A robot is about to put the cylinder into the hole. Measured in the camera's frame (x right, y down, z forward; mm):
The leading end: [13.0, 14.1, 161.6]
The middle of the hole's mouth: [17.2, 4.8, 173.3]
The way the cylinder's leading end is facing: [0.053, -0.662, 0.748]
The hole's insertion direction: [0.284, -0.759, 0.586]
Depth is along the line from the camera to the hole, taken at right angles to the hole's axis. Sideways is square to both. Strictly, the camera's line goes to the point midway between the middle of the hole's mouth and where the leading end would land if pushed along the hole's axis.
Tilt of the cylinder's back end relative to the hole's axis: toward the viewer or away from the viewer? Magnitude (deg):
12° toward
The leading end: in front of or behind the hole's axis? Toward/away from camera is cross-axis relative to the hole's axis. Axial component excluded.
In front
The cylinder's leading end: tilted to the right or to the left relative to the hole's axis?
Left
